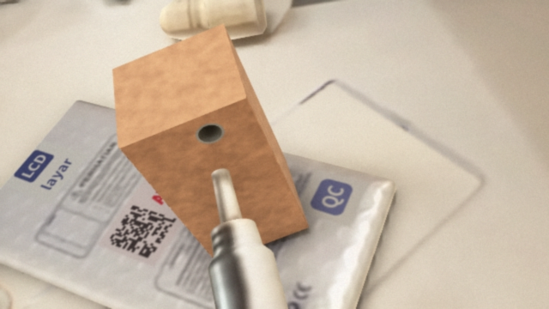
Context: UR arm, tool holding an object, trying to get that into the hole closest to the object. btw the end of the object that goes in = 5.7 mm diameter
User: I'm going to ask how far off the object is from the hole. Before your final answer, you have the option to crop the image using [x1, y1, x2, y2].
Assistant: [120, 110, 300, 290]
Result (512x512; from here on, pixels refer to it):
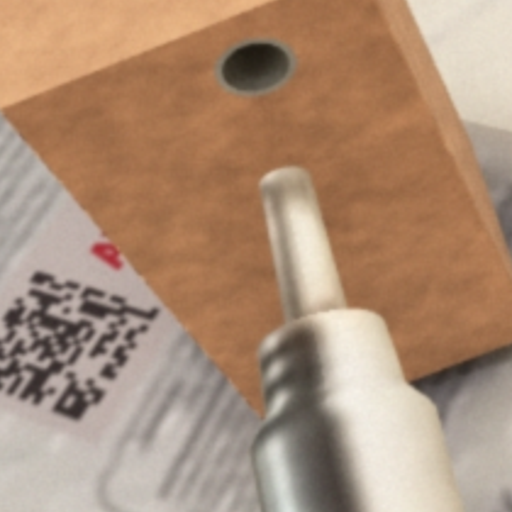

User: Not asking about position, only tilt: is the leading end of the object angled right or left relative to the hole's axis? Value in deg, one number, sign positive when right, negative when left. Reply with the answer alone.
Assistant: 0

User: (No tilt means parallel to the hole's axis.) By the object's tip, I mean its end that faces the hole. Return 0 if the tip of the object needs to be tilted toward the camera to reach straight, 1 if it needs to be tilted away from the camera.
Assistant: 1

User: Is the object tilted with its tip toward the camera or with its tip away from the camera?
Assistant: It's tilted 11° with its tip toward the camera.

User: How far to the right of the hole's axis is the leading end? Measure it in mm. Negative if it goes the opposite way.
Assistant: 0.3

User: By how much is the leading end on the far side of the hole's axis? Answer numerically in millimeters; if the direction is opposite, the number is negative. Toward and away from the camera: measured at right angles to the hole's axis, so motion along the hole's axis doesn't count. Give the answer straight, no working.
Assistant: 4.4
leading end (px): [284, 180]
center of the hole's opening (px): [255, 67]
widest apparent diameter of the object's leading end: 53 px
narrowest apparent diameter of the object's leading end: 25 px
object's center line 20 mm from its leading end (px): [328, 368]
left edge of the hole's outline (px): [222, 75]
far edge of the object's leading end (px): [287, 192]
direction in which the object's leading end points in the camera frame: [-0.25, -0.84, 0.49]
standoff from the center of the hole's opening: 11.4 mm
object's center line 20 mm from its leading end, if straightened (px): [324, 349]
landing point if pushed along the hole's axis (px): [265, 96]
